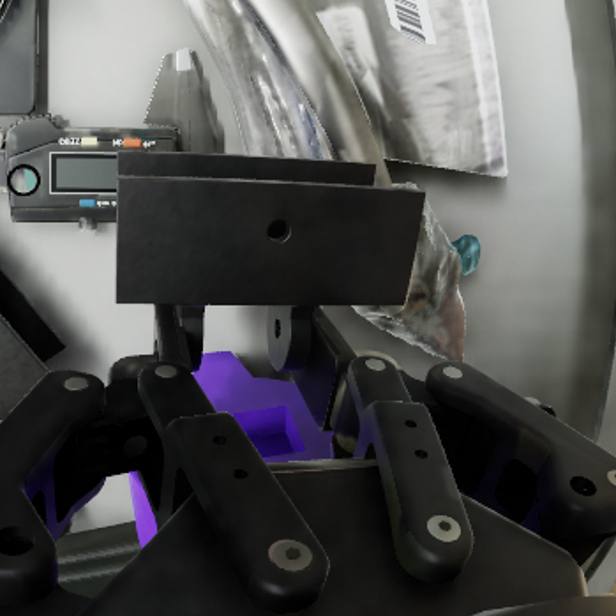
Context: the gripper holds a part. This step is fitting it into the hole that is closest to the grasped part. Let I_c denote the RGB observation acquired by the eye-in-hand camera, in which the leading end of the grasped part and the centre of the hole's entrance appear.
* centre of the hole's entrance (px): (239, 435)
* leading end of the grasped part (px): (233, 365)
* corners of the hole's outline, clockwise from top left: (177, 421), (286, 405), (306, 450), (184, 469)
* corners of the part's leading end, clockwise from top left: (170, 354), (287, 354), (297, 375), (173, 376)
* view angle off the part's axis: 59 degrees
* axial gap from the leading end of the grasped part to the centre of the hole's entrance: 28.7 mm
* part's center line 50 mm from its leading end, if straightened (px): (221, 195)
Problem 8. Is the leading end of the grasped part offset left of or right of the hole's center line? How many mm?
left, 0.7 mm
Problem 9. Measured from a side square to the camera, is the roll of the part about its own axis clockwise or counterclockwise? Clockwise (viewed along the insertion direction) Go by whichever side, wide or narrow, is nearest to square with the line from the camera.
counterclockwise
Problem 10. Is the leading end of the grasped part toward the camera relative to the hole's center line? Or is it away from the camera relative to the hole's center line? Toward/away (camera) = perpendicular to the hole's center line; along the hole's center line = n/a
toward
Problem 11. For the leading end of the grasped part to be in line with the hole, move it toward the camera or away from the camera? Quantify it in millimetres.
away, 4.0 mm
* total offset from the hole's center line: 4.1 mm
